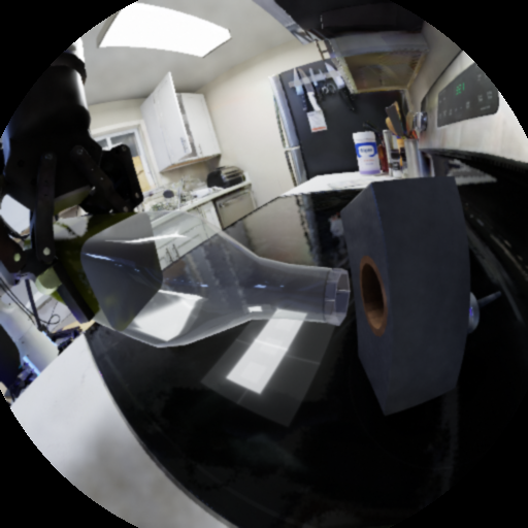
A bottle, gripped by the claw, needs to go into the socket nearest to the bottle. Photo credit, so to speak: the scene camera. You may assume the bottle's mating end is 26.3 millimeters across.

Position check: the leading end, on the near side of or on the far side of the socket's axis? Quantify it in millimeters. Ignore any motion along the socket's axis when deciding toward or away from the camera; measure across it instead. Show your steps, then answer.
Leading end at (341, 296), socket at (371, 296)
Gap along the axis ≈ 14.7 mm
Pushed straight in, it lands at (372, 290)
Its miss has a component of 1.8 px to the near side
Scale that way ≈ 0.63 px/mm
Offset = 1.8 / 0.63 = 2.9 mm
So: near side, 2.9 mm
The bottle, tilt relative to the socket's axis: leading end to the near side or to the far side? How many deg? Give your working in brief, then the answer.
If it were straight, the bottle would be seen about 81° from end-on
It's seen about 75° from end-on
Its back end leans 81 - 75 = 6° to the near side, so its leading end points to the far side
So: far side, 6 degrees
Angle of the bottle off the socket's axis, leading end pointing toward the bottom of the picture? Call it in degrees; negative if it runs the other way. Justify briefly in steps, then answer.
Leading end at (341, 296)
50 mm back along its center line: (230, 285)
If it were straight, that would be at (234, 313)
The difference has a component of 27.1 px toward the top of the picture
At about 2.14 px/mm, that's 27.1 / 2.14 = 12.7 mm
Its back end leans asin(12.7 / 50) = 15° that way, so its leading end points toward the bottom of the picture
So: 15
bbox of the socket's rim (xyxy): [361, 263, 383, 328]
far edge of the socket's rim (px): (363, 297)
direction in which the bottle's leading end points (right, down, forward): [0.99, 0.09, -0.14]
